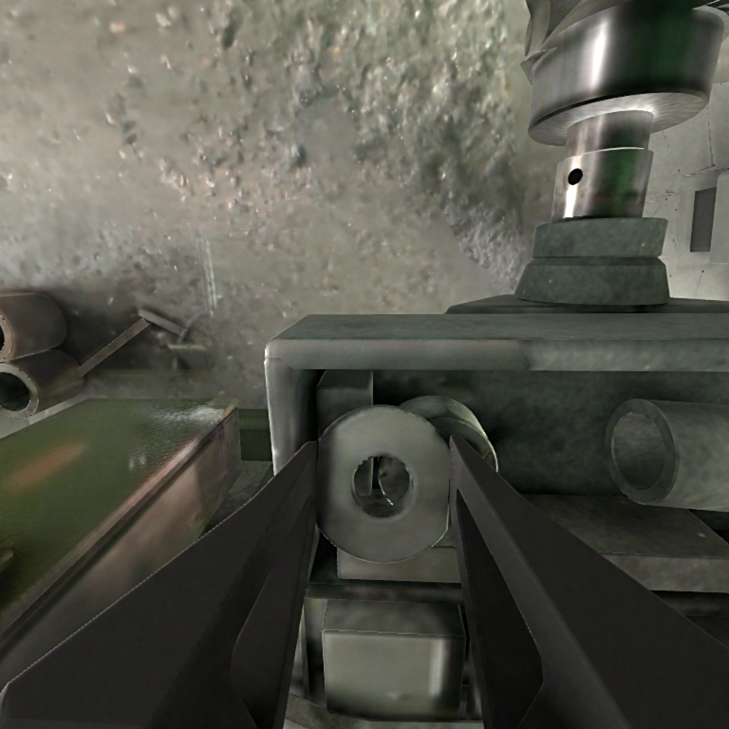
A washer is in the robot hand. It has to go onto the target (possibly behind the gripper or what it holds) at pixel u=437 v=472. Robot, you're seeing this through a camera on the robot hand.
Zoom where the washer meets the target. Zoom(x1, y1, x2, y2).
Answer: zoom(240, 300, 610, 670)
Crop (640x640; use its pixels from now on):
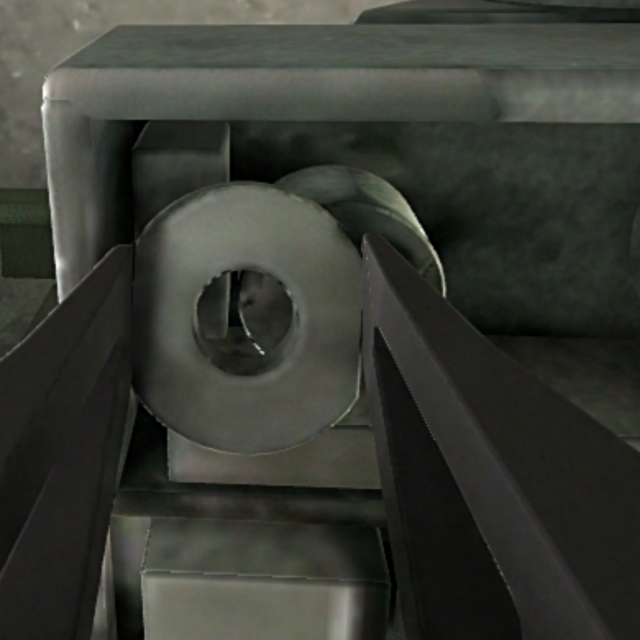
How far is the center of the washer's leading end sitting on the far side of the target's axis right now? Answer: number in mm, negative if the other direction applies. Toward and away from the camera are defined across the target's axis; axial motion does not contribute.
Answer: -5.6
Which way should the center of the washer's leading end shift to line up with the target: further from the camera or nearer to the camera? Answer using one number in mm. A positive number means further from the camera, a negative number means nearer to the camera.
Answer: 5.6
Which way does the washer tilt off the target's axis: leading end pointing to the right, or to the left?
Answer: left
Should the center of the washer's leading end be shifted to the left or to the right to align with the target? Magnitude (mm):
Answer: 18.0 mm right
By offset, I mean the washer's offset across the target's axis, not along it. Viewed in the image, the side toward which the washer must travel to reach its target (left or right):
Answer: Right
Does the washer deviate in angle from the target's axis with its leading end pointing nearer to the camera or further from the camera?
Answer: further
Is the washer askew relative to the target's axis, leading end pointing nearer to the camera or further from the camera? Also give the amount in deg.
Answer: 15° further
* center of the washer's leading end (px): (244, 308)
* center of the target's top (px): (340, 298)
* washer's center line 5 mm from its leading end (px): (244, 317)
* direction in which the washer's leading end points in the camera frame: [0.06, -0.01, 1.00]
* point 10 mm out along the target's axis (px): (348, 330)
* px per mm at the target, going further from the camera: 4.5
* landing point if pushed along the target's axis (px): (245, 281)
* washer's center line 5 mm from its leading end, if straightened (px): (244, 324)
